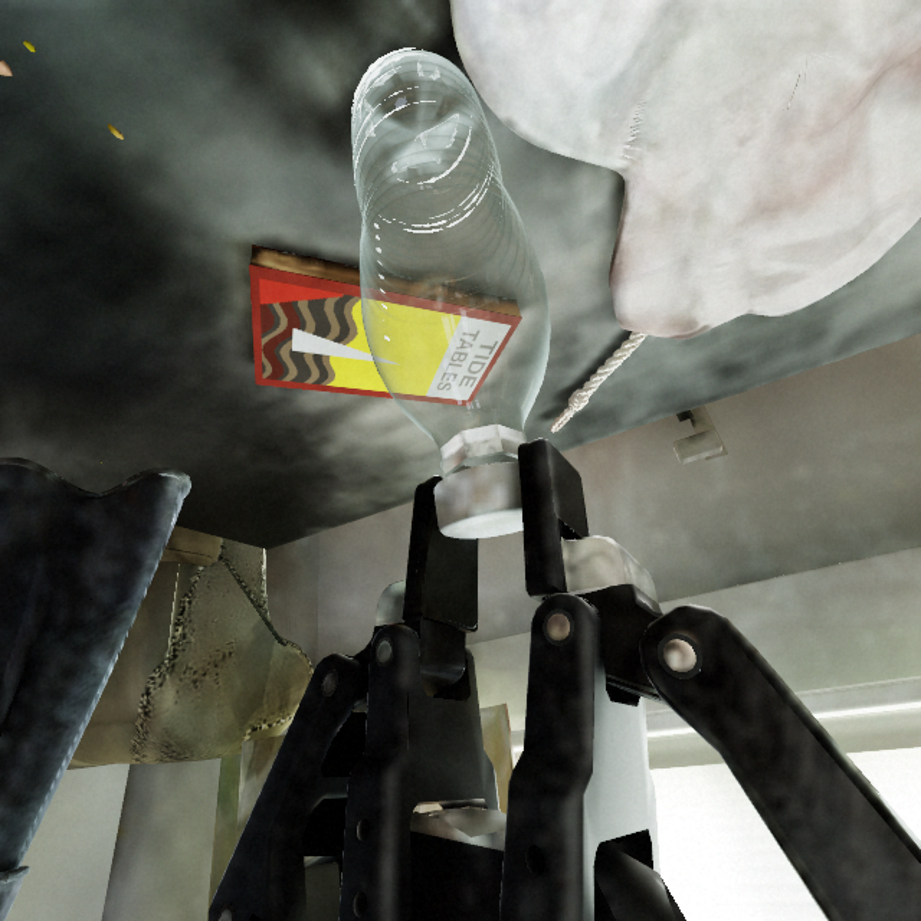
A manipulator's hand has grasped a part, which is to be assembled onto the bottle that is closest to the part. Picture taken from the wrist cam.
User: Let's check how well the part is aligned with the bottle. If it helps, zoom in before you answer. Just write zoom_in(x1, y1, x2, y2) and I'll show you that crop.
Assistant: zoom_in(410, 400, 560, 550)
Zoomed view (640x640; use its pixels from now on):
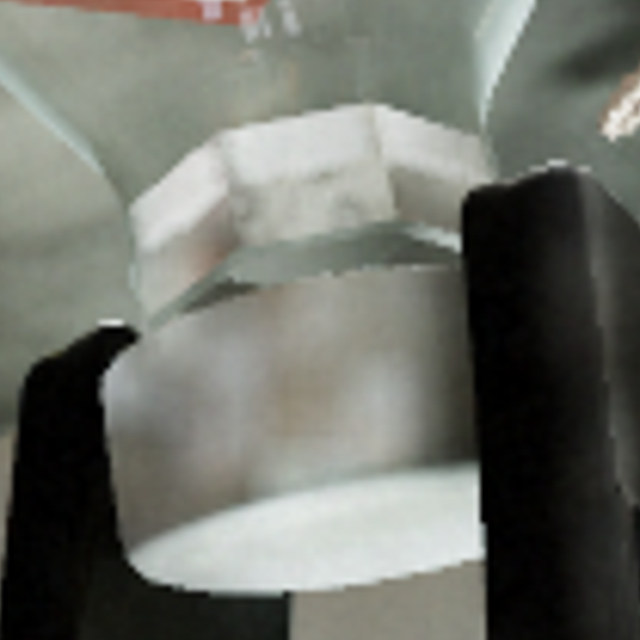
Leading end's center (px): (335, 353)
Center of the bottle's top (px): (331, 318)
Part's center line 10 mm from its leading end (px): (363, 508)
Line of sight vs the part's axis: 72°
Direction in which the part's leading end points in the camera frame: [-0.15, -0.92, 0.36]
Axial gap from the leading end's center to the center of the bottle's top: 3 mm
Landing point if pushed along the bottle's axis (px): (325, 305)
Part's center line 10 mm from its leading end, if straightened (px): (364, 502)

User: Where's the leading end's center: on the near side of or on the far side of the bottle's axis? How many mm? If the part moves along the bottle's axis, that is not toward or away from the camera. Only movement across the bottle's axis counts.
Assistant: Near side, 2 mm

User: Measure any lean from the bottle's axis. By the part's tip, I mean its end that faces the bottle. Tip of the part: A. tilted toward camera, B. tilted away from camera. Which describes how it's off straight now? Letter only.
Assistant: A

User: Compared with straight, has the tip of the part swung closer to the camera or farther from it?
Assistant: closer
